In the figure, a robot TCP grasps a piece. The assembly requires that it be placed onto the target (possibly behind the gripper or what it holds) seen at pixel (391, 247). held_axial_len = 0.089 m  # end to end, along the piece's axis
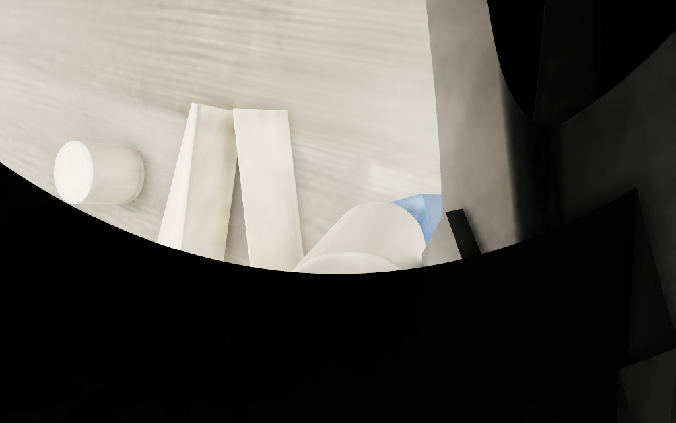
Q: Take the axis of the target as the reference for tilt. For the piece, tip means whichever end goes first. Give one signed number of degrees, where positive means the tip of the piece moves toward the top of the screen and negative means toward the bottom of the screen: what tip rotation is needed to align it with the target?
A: -9

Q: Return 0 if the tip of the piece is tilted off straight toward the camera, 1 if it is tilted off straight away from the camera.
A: 1
